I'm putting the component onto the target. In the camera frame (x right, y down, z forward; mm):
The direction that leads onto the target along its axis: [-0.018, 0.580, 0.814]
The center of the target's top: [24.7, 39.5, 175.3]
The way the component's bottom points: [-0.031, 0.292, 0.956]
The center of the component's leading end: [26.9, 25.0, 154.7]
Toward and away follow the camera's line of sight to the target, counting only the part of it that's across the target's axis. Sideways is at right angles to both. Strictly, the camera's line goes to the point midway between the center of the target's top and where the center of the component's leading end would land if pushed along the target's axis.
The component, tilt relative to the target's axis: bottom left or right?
Left
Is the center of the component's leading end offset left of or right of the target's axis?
Right
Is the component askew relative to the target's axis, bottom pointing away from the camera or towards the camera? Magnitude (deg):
Away, 17°
